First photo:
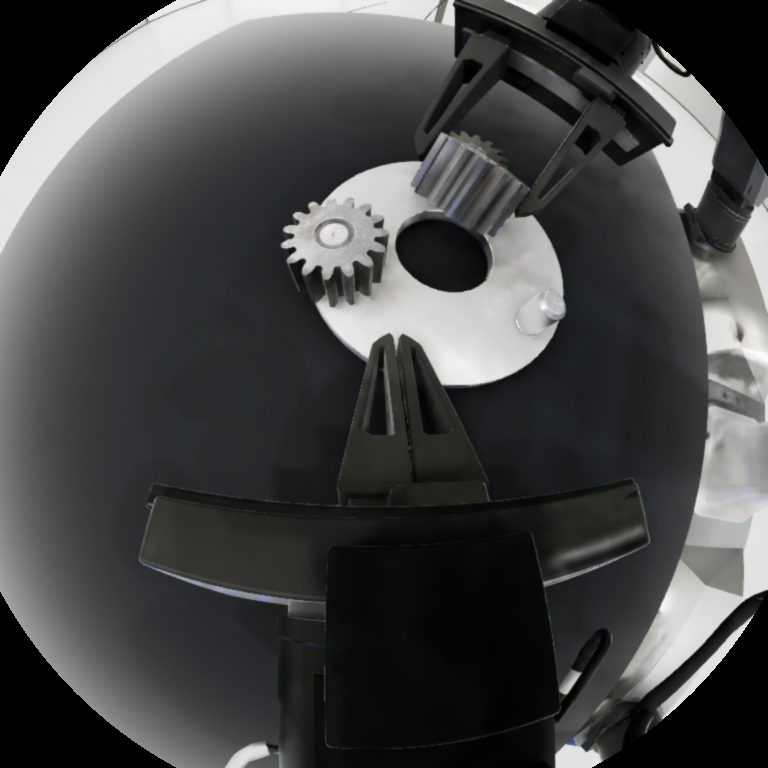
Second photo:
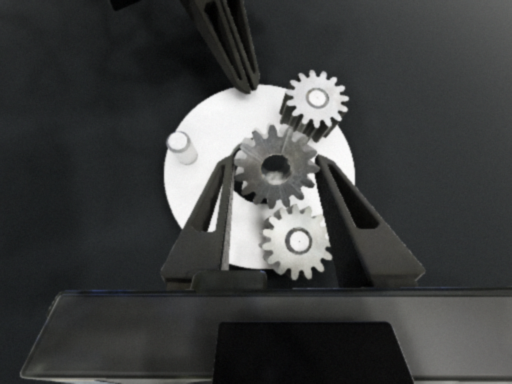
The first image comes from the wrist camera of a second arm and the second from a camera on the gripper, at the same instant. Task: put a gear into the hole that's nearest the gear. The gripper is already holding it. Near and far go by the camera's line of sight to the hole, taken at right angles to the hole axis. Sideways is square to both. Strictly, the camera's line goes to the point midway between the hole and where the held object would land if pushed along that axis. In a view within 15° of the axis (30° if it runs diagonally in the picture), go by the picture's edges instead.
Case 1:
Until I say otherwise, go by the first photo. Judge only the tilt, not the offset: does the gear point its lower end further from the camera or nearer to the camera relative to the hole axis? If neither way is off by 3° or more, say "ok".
nearer
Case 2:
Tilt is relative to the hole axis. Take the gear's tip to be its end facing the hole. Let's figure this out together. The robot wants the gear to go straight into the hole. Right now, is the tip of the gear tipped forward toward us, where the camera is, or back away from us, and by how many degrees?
Forward toward us, 30 degrees.
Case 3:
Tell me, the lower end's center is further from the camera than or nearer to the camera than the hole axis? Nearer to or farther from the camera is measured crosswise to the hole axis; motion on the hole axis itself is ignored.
further
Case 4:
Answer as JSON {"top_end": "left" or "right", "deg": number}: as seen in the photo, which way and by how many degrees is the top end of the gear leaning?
{"top_end": "right", "deg": 10}
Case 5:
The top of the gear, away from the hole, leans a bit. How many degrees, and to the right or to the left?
10° to the right
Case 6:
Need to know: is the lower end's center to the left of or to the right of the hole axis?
left
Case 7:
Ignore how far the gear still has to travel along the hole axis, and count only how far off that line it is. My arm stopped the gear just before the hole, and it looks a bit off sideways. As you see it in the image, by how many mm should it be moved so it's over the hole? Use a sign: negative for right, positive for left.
-4 mm
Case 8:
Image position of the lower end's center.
(454, 206)
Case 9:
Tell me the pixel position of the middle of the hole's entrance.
(445, 247)
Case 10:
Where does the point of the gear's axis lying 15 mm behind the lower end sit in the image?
(473, 179)
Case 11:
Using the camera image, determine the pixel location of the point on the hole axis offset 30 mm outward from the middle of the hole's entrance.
(463, 208)
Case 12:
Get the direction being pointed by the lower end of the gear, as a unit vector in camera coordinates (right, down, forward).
[-0.41, 0.51, 0.75]
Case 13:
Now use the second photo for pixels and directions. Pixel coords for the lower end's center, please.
(272, 159)
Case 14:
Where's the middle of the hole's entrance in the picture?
(262, 168)
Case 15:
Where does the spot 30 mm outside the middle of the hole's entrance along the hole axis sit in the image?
(266, 153)
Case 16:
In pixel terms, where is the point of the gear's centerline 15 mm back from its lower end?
(274, 164)
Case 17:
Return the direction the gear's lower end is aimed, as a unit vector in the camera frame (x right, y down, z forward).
[0.01, -0.34, 0.94]
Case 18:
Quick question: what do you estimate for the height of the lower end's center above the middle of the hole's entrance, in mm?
26
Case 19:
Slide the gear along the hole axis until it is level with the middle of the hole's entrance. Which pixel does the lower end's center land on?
(267, 171)
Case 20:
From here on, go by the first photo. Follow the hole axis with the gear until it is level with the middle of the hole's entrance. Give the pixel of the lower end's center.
(440, 240)
